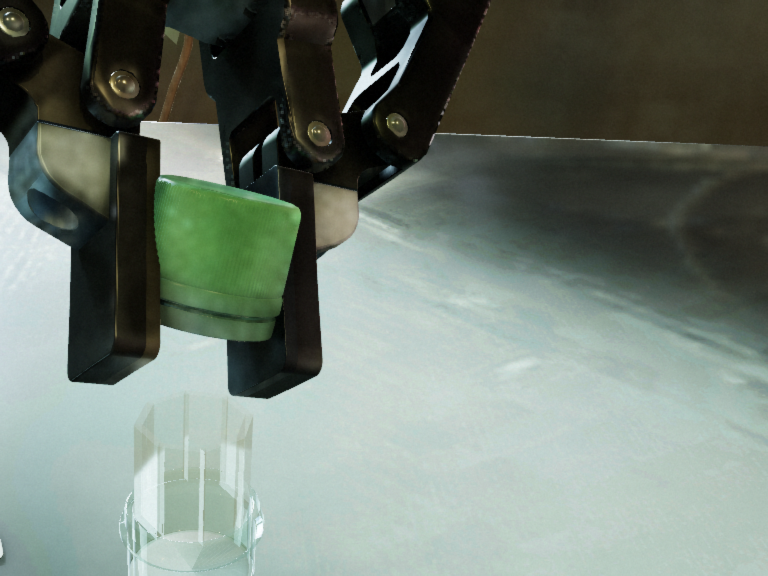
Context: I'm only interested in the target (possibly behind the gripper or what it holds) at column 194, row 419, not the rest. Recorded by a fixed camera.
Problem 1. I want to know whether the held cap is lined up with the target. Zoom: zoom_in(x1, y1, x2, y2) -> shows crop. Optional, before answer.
zoom_in(0, 80, 450, 530)
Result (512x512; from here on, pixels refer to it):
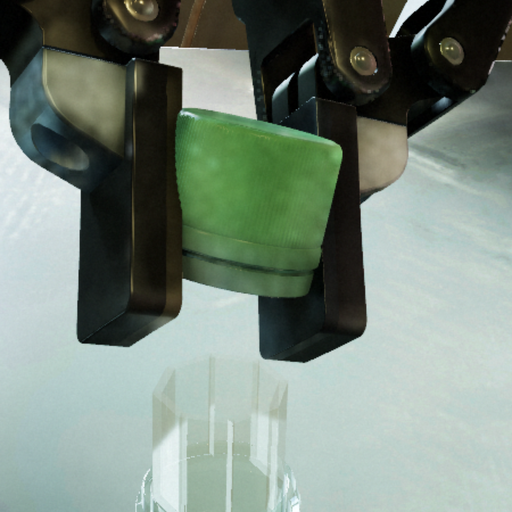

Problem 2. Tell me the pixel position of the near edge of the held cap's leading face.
[232, 291]

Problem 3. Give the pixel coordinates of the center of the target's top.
[221, 386]

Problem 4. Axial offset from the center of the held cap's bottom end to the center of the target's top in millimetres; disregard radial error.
17.6 mm

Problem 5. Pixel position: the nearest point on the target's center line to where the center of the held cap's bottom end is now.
[223, 283]

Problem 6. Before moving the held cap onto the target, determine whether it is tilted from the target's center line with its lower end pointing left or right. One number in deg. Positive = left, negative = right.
12

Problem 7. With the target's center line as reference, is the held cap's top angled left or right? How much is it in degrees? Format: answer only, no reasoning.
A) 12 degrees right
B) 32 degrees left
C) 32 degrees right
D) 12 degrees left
A

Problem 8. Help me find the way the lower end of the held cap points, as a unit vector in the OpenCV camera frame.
[-0.24, 0.96, 0.11]

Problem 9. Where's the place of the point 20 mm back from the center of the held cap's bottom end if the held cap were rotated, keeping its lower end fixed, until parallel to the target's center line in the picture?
[229, 149]

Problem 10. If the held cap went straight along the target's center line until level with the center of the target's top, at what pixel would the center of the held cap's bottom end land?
[225, 375]

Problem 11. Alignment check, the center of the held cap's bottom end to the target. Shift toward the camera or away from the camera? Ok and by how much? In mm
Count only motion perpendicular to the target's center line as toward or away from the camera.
Toward, 3.1 mm

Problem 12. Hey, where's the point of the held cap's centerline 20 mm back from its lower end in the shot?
[257, 144]

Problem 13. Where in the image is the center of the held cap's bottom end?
[227, 274]

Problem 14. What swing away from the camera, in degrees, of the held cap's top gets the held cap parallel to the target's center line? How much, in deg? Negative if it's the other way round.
-16
